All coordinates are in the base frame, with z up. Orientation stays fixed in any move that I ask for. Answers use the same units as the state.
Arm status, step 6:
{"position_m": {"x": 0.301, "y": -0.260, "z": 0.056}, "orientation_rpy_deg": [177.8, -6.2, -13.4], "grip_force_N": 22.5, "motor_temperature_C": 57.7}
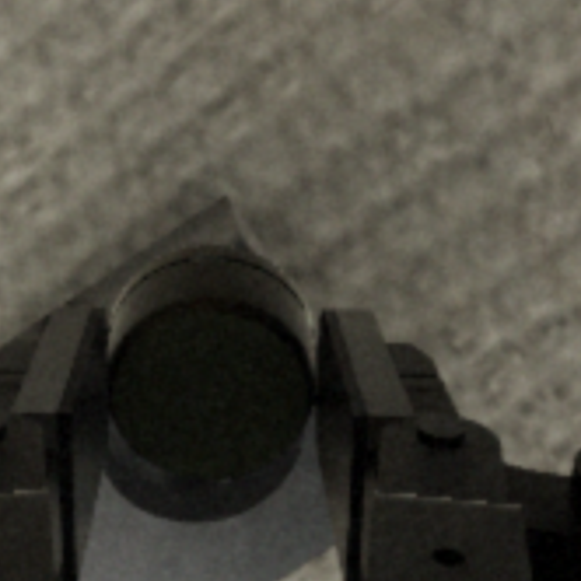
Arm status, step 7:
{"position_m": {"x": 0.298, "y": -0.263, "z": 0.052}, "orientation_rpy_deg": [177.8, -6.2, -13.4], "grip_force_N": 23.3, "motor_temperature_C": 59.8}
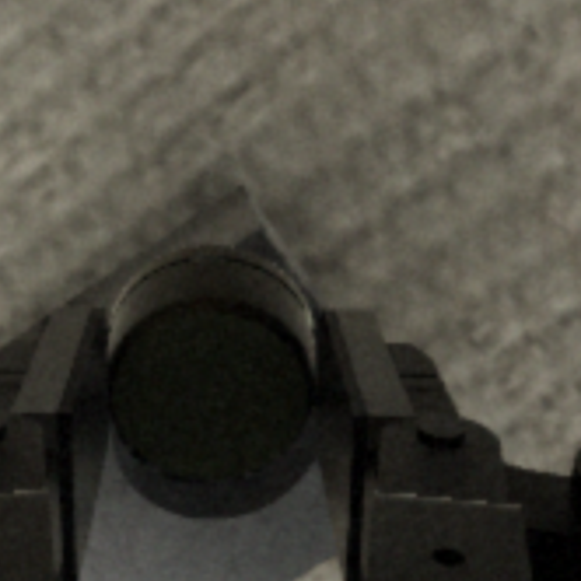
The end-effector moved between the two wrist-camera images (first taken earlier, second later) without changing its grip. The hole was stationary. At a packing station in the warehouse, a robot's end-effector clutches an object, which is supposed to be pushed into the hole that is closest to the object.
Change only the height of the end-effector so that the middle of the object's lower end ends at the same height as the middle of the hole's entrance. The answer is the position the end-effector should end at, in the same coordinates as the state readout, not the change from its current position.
{"x": 0.298, "y": -0.263, "z": 0.047}
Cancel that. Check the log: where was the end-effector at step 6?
{"x": 0.301, "y": -0.260, "z": 0.056}
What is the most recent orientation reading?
[177.8, -6.2, -13.4]
